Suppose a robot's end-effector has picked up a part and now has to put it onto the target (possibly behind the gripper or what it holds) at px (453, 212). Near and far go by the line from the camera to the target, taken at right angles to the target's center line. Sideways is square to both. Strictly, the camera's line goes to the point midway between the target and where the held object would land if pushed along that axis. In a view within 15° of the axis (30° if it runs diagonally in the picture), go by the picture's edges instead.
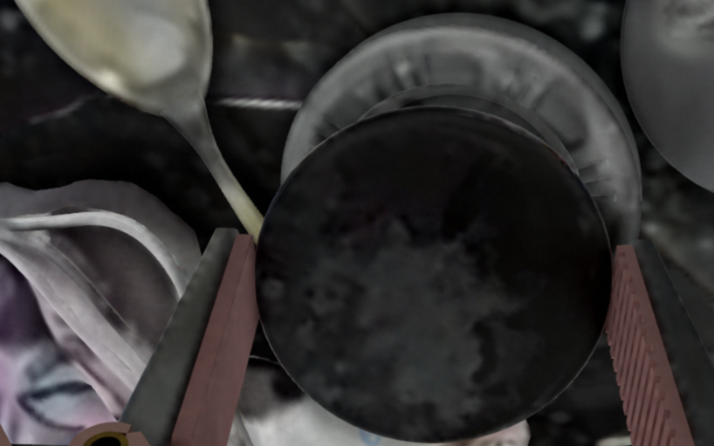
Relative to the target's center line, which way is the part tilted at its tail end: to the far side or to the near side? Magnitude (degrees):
10° to the near side
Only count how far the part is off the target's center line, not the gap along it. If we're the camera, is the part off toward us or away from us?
away from us
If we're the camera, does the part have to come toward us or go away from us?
toward us
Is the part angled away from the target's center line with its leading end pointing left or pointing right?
left
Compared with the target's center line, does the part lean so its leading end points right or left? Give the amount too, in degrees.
8° left
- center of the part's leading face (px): (433, 281)
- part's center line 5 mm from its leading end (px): (433, 290)
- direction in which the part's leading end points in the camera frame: [-0.01, -0.36, 0.93]
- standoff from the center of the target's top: 18.1 mm
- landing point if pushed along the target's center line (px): (449, 243)
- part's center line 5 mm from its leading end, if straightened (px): (428, 292)
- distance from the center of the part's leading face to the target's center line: 7.1 mm
